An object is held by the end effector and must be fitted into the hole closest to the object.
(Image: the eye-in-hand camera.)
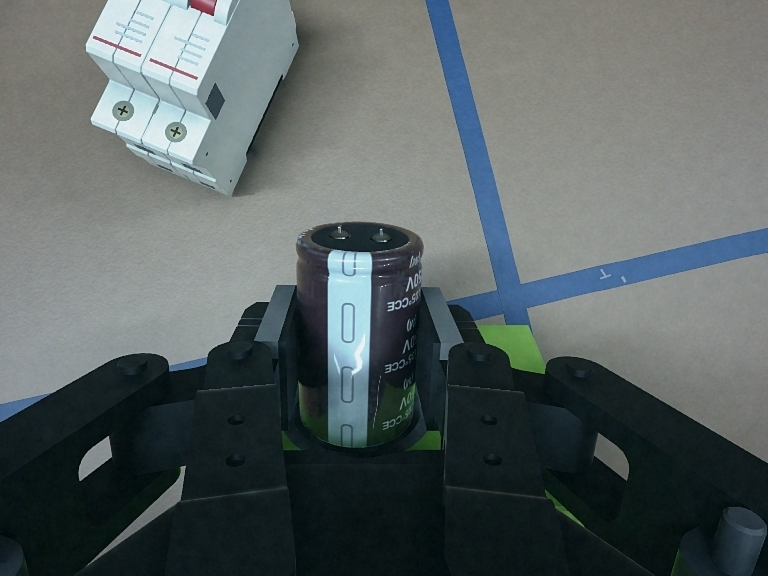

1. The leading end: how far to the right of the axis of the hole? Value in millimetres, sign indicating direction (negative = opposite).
-0.3
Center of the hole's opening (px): (357, 408)
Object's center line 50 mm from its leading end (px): (360, 238)
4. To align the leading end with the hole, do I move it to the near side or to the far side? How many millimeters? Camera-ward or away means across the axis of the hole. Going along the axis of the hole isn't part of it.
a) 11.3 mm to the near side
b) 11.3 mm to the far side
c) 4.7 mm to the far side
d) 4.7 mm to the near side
c
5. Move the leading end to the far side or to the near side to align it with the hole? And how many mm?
Far side, 4.7 mm
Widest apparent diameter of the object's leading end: 112 px
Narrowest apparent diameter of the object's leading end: 65 px
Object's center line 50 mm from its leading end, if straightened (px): (348, 243)
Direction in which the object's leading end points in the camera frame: [-0.04, 0.93, 0.37]
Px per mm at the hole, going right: 3.5
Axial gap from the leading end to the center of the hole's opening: 1.7 mm
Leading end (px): (356, 414)
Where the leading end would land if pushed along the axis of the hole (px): (356, 419)
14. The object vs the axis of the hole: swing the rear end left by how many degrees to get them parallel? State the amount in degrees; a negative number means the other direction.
3
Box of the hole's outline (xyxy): [294, 371, 420, 453]
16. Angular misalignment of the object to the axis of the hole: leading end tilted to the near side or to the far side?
Near side
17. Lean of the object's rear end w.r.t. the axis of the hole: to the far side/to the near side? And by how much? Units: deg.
Far side, 5°
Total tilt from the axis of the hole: 6°
